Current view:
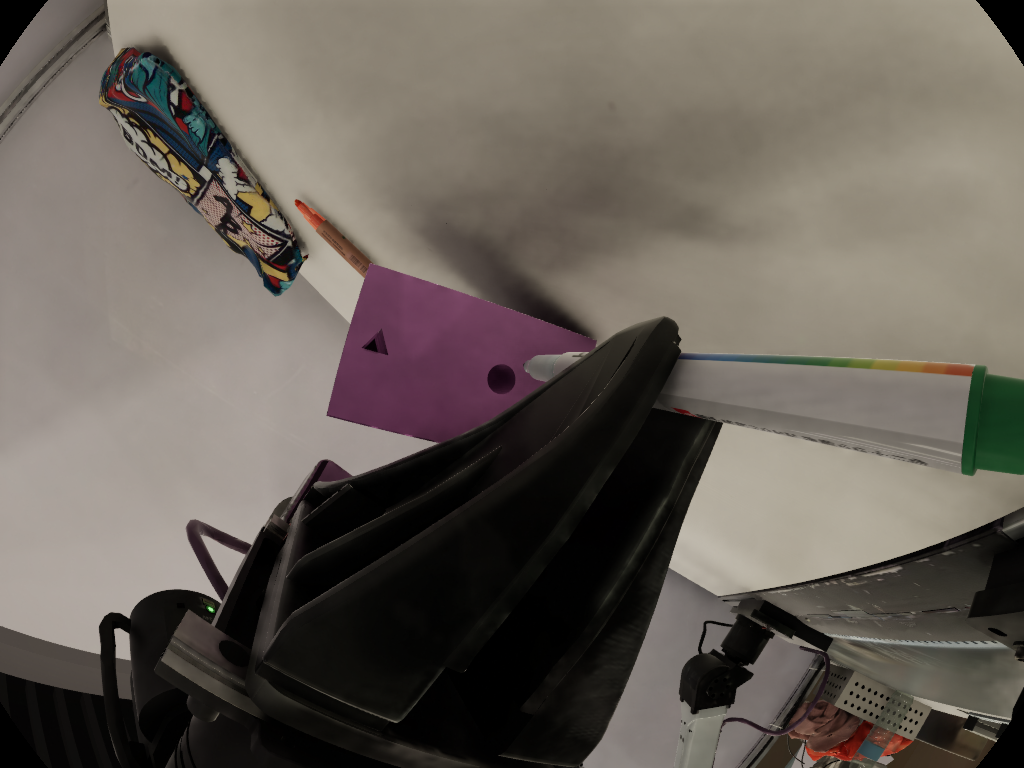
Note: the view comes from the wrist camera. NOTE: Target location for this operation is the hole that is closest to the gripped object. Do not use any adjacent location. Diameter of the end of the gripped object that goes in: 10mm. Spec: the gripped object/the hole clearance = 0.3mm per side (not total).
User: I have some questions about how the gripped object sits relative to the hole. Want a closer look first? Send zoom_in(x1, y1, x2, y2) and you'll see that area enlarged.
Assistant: zoom_in(450, 300, 590, 440)
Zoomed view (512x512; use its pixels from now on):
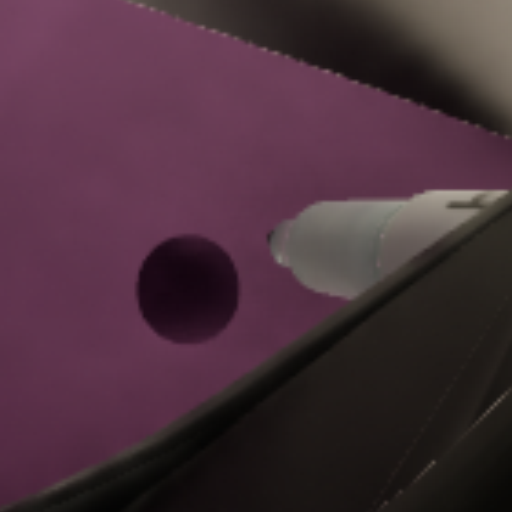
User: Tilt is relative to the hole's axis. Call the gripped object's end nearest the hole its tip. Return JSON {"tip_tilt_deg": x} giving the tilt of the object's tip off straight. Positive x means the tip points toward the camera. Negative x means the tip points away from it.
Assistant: {"tip_tilt_deg": -4}
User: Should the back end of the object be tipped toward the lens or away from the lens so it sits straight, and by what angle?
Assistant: Away from the lens, 4°
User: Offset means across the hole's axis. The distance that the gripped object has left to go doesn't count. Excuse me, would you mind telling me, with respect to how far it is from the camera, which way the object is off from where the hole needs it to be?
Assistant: Too far from the camera
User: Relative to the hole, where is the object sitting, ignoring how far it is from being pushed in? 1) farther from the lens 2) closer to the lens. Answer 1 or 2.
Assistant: 1
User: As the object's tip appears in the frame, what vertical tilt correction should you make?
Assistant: Tip tilted down
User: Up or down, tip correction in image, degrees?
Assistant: Down 3°
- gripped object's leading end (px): (277, 241)
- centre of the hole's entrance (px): (188, 289)
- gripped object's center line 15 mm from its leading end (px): (340, 248)
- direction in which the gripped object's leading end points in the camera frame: [-0.33, -0.08, 0.94]
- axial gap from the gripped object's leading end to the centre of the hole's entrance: 7.2 mm
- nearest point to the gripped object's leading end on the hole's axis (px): (216, 290)
